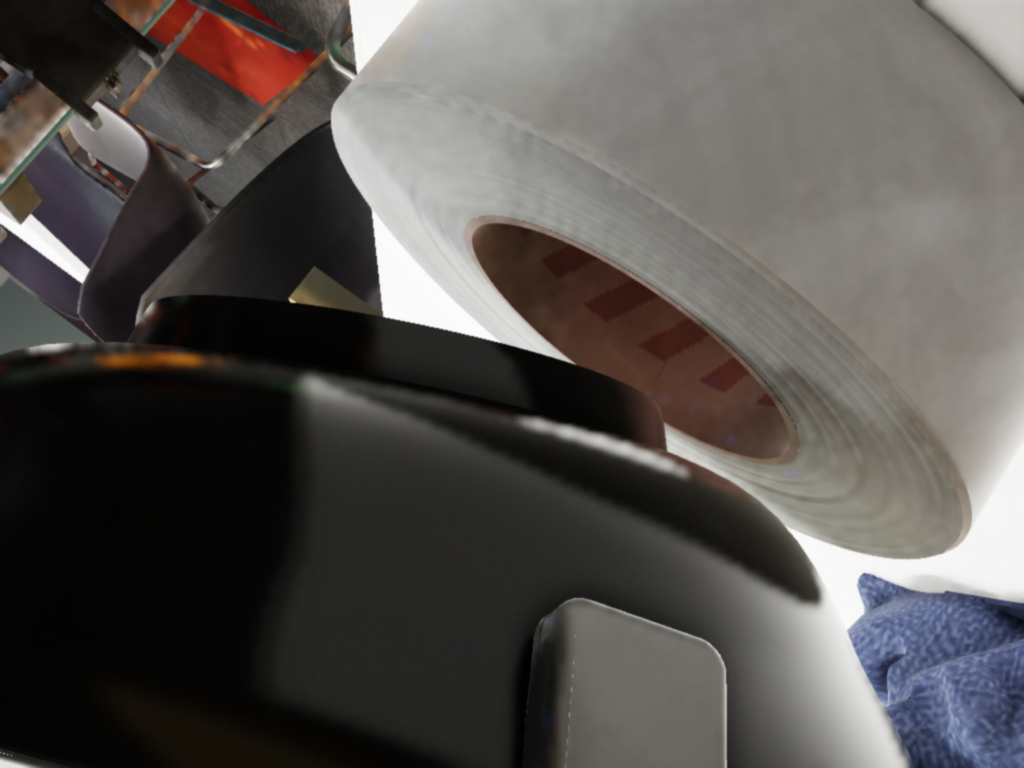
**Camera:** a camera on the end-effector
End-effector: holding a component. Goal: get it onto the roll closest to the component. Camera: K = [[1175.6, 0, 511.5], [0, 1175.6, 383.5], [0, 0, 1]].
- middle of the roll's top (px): (622, 346)
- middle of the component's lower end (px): (407, 366)
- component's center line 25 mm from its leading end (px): (380, 497)
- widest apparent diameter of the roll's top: 762 px
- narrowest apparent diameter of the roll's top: 211 px
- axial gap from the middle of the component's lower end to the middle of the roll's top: 30.5 mm
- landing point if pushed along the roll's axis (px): (502, 242)
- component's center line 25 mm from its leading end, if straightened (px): (326, 473)
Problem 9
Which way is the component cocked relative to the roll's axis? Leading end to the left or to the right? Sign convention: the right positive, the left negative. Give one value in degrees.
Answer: -25
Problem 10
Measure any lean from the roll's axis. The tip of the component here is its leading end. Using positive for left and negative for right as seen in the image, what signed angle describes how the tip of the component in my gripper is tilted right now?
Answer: 25°
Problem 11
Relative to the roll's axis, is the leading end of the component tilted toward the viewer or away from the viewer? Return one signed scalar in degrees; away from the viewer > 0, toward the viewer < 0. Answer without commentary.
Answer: -1
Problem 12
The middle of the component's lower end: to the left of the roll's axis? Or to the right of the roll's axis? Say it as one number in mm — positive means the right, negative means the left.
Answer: -31.0
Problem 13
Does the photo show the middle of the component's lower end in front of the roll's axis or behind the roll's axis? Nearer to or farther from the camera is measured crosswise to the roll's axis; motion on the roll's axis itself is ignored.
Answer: in front
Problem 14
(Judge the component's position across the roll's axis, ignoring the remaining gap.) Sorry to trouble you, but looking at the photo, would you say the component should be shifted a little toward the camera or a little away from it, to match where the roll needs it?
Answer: away
